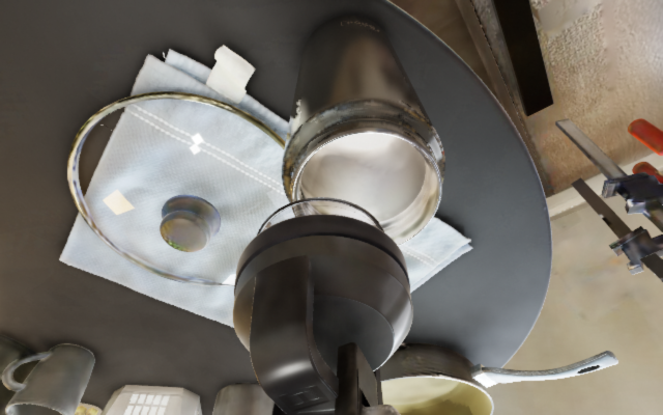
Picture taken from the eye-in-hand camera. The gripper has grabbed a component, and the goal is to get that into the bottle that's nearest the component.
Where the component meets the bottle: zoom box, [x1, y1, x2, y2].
[160, 15, 560, 415]
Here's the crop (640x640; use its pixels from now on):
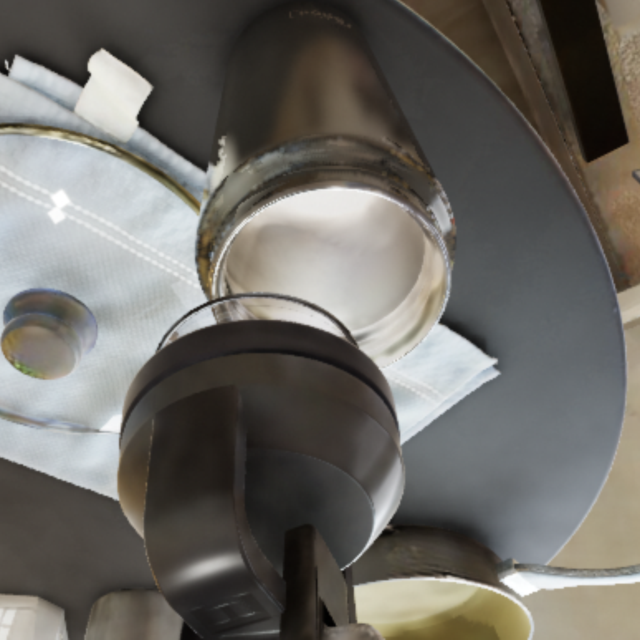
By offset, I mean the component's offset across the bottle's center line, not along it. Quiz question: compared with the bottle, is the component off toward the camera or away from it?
Away from it
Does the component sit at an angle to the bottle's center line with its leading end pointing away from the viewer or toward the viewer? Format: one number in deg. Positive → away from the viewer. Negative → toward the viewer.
3
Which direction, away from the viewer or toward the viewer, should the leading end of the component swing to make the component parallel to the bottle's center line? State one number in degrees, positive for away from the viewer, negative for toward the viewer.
-3
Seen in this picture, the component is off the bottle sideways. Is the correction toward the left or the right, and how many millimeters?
Toward the right, 23.6 mm
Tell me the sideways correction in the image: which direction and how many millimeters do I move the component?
Right, 23.6 mm
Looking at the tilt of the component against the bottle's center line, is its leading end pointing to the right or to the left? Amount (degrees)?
Left, 2°
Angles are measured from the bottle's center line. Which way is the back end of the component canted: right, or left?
It's canted right.
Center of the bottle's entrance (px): (329, 294)
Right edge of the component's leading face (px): (362, 369)
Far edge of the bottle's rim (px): (329, 377)
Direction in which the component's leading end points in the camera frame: [-0.04, -0.57, 0.82]
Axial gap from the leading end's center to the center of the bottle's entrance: 8.0 mm
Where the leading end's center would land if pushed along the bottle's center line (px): (258, 360)
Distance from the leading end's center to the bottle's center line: 34.9 mm
